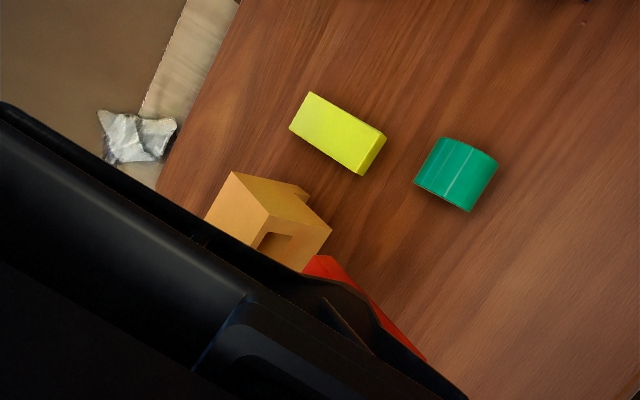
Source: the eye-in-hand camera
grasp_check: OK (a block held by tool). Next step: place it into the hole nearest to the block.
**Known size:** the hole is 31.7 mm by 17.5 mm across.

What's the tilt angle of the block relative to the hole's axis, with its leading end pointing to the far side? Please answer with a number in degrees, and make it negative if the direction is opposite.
-6
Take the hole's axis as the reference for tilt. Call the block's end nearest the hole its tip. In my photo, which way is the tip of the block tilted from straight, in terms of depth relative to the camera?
Toward the camera
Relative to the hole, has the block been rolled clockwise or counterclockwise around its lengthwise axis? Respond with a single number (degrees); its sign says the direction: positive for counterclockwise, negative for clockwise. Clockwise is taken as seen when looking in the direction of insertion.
+1
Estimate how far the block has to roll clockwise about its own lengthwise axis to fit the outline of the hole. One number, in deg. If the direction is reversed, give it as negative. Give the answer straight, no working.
+1
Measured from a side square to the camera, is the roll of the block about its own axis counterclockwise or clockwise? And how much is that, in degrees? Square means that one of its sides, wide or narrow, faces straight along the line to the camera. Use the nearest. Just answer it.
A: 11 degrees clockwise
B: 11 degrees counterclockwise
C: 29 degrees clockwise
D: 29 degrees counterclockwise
D
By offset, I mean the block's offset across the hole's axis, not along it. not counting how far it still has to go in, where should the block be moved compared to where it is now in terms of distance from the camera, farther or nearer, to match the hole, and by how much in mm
nearer, 8.3 mm
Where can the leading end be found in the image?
[305, 276]
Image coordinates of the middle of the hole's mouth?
[264, 259]
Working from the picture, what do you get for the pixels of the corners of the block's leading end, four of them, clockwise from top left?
[313, 253], [330, 254], [299, 296], [280, 299]
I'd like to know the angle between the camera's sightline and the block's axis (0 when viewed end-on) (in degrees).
65
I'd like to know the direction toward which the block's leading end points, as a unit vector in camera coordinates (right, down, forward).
[-0.60, -0.58, 0.55]
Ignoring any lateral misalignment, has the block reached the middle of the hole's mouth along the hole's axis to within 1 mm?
no
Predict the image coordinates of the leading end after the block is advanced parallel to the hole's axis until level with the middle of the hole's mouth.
[287, 253]
